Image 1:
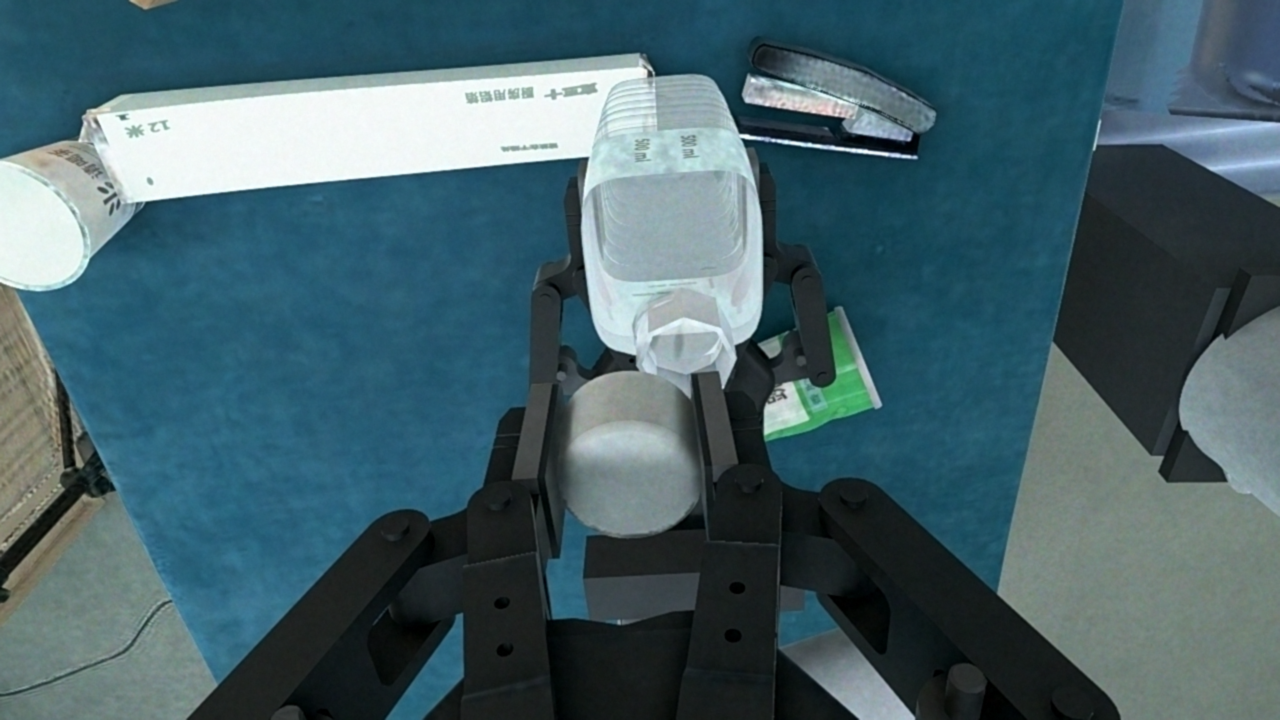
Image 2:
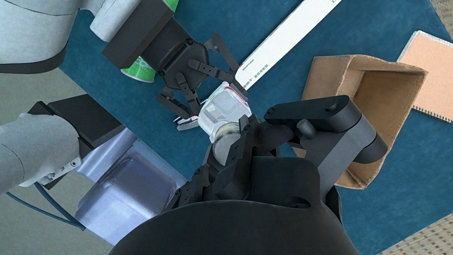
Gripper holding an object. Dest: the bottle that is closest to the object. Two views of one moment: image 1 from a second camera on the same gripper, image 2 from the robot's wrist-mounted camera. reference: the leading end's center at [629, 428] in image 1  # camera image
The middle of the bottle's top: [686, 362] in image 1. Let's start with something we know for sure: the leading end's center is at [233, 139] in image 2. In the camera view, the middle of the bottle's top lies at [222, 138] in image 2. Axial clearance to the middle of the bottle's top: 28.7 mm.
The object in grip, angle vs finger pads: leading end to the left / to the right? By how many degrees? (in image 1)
0°
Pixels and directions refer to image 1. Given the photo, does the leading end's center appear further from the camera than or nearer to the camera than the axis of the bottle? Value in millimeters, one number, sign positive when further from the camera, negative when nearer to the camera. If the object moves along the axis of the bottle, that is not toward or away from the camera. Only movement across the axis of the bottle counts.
0.6
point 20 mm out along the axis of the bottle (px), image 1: [689, 404]
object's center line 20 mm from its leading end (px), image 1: [629, 483]
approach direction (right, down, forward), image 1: [0.01, -0.51, 0.86]
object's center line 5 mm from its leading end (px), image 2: [233, 142]
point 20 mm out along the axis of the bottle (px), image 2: [221, 146]
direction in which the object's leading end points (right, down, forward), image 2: [0.03, -0.33, 0.94]
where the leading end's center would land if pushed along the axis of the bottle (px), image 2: [232, 128]
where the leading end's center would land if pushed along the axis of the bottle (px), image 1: [631, 365]
